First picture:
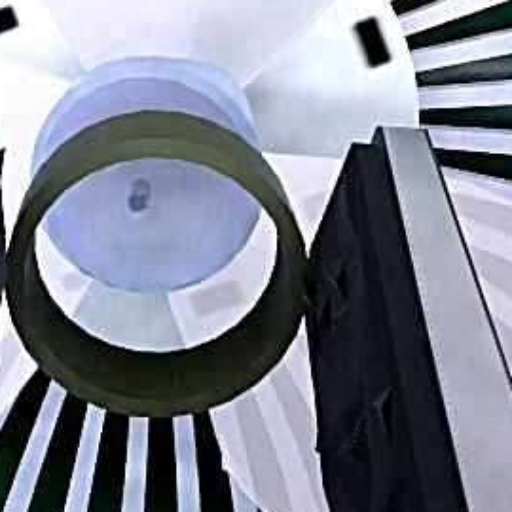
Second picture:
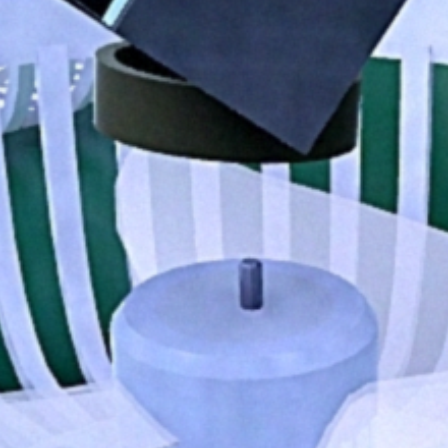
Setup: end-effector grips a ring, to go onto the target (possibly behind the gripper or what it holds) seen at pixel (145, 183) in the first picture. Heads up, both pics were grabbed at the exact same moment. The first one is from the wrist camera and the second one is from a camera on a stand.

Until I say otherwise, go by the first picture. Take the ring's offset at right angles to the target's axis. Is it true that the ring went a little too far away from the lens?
No
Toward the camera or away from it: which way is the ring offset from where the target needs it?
Toward
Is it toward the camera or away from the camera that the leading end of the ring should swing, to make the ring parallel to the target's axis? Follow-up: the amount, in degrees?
away, 6°
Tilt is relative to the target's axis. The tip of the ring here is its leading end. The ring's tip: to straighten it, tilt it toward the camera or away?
Away, by 6°.
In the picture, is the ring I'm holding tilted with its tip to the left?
Yes
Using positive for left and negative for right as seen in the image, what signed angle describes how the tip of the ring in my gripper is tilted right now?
5°
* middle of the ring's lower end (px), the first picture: x=155, y=243
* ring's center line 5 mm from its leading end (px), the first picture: x=156, y=269
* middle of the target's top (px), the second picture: x=244, y=304
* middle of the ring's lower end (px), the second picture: x=227, y=131
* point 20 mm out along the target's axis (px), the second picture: x=239, y=136
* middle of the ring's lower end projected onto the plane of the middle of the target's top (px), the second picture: x=233, y=298
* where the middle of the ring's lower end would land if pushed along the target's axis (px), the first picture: x=164, y=181
